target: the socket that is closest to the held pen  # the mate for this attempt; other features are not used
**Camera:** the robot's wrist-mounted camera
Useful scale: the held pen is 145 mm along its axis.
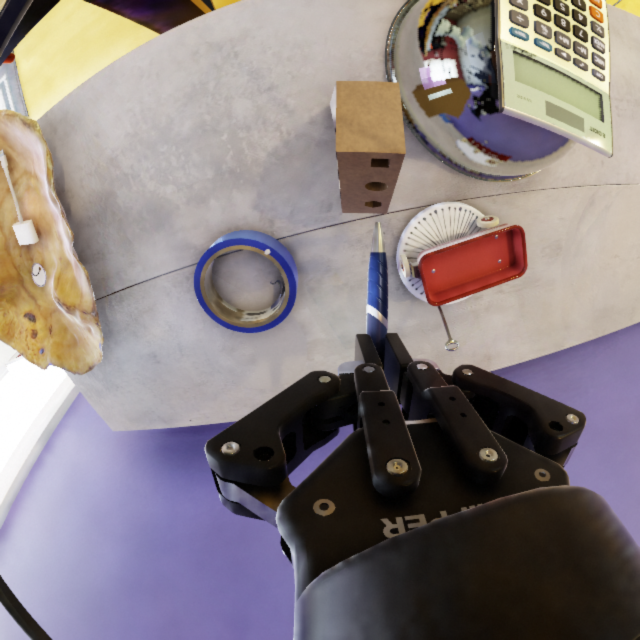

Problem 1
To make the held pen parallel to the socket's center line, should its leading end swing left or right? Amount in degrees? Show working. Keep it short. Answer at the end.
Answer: Leading end at [377, 222]
50 mm back along its center line: [377, 318]
If it were straight, that would be at [377, 320]
The difference has a component of 0.0 px right
At about 1.95 px/mm, that's 0.0 / 1.95 = 0.0 mm
Its tail end leans asin(0.0 / 50) = 0° that way
Final answer: 0°
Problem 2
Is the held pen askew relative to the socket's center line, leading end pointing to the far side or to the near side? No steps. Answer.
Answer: Near side
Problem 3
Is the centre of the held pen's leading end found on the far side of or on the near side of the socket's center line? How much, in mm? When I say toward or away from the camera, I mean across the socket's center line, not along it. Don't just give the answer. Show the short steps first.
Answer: Leading end at [377, 222], socket at [376, 186]
Gap along the axis ≈ 22.6 mm
Pushed straight in, it lands at [377, 182]
Its miss has a component of 4.0 px to the near side
Scale that way ≈ 0.76 px/mm
Offset = 4.0 / 0.76 = 5.3 mm
Final answer: 5.3 mm to the near side
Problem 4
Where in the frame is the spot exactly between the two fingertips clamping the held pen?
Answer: [375, 350]
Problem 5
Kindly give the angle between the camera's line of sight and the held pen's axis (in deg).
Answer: 84
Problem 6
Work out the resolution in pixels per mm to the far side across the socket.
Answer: 0.7
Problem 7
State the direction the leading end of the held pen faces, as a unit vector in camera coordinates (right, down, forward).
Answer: [-0.01, -0.98, -0.20]
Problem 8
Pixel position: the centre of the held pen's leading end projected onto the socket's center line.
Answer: [377, 225]
